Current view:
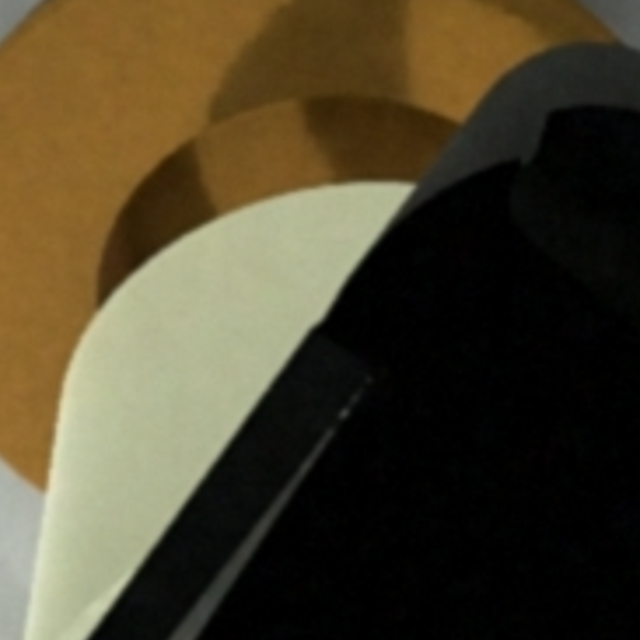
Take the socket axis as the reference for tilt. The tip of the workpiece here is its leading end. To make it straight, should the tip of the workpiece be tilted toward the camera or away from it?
The tip should be tilted 5° away from the camera.
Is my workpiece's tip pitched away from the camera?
No.
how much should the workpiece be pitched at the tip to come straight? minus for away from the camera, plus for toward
-5°
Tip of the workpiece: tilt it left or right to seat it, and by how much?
Right by 6°
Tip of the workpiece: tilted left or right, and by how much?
Left by 6°
